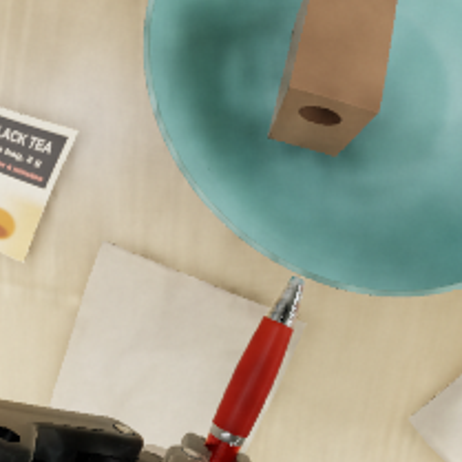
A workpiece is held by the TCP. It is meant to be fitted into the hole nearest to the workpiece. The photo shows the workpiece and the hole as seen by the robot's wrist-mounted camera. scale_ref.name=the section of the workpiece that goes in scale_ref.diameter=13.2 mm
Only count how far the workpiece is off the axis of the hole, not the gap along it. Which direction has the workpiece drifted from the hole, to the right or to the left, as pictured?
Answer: It has drifted to the right.
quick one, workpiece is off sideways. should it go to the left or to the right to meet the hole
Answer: to the left
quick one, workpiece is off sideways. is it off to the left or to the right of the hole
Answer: to the right
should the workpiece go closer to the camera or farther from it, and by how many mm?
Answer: farther from the camera, 3.0 mm
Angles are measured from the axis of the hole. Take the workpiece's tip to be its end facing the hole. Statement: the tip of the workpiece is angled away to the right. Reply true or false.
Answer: true
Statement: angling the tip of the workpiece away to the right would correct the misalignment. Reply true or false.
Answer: false
